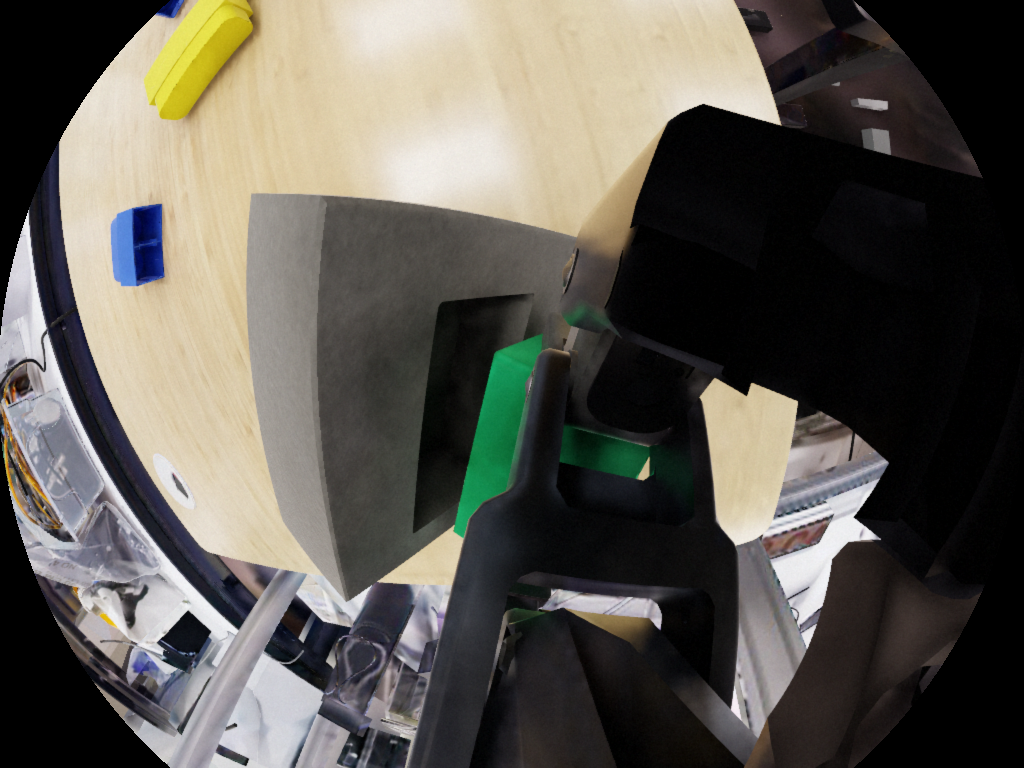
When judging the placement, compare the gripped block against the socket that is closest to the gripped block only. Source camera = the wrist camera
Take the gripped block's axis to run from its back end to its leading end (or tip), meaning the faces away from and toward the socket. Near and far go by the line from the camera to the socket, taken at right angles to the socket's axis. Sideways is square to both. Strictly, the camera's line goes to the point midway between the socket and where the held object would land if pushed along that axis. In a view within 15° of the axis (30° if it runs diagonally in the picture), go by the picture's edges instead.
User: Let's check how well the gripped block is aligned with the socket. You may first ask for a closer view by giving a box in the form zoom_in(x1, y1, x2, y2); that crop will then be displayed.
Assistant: zoom_in(270, 310, 650, 690)
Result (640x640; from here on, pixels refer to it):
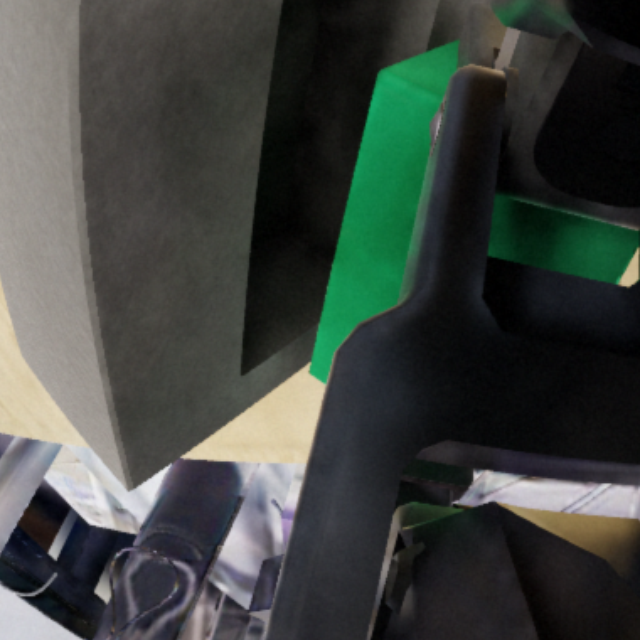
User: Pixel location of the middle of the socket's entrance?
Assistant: (335, 185)
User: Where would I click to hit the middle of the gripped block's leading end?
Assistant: (385, 214)
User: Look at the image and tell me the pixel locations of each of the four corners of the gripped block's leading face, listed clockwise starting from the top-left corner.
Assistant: (377, 69), (472, 33), (391, 295), (307, 375)
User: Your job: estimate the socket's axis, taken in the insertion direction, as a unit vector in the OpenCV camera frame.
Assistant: [-0.80, -0.42, 0.43]
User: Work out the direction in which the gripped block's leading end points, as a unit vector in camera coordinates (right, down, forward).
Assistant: [-0.84, -0.41, 0.36]
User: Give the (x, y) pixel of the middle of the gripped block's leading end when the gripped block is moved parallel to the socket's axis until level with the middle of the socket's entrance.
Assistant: (367, 203)
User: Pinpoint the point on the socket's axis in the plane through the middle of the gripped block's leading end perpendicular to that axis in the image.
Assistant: (355, 197)
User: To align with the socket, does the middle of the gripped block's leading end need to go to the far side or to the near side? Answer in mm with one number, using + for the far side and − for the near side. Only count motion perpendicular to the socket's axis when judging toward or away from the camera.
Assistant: -14
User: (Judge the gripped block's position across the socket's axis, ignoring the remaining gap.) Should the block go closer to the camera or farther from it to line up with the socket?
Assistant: Closer
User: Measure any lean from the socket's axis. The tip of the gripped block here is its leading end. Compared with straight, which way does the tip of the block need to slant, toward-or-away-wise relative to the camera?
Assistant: Away from the camera
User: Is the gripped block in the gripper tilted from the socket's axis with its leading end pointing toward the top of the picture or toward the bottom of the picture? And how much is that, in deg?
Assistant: 2° down
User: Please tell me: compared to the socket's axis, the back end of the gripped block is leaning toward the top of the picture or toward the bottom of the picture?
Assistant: Up
